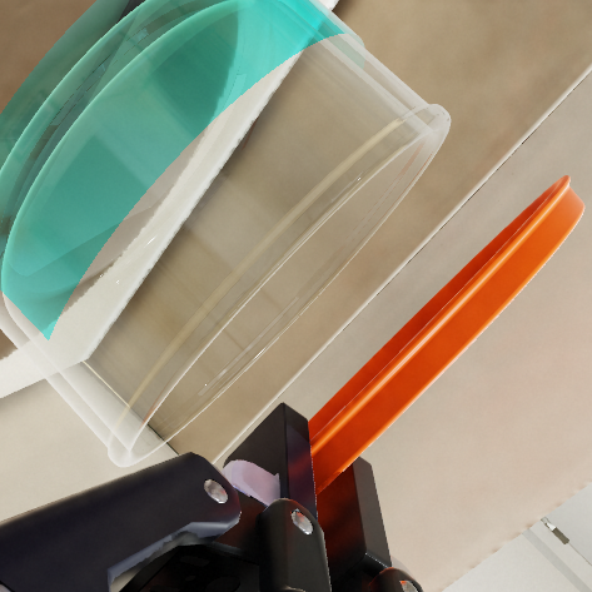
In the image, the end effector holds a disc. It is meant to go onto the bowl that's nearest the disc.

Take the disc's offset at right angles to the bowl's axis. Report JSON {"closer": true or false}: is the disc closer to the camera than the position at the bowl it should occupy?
{"closer": true}
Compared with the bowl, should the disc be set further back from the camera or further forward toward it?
Further back
